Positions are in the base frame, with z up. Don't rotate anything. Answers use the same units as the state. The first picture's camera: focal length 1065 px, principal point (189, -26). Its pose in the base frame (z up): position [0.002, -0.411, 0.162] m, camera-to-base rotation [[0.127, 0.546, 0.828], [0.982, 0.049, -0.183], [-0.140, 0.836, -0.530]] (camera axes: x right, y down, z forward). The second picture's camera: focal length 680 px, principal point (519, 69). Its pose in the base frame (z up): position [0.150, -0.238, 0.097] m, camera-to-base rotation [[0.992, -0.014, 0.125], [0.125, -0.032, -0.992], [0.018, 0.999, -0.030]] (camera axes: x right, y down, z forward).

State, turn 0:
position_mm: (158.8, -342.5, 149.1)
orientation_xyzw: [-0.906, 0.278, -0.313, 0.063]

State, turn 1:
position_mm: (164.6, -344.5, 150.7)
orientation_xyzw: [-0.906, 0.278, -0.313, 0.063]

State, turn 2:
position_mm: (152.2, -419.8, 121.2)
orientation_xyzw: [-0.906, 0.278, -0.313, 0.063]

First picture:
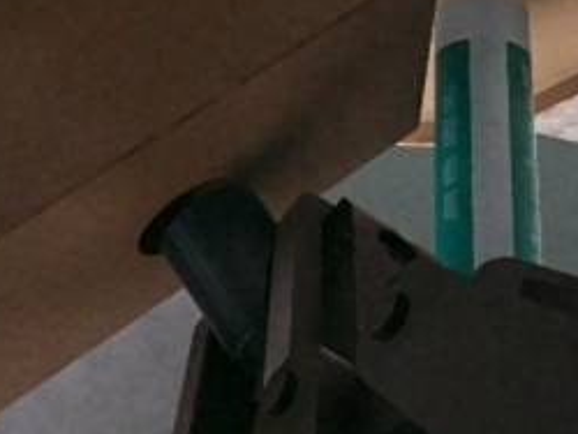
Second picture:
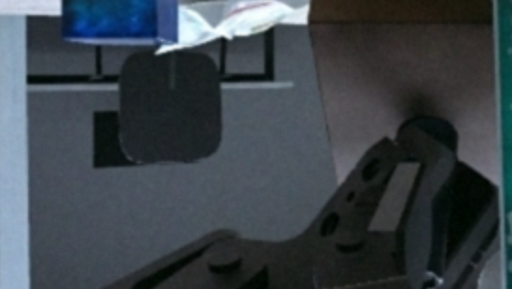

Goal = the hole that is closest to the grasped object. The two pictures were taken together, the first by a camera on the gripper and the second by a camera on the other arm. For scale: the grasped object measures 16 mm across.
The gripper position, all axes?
(152.2, -419.8, 121.2)
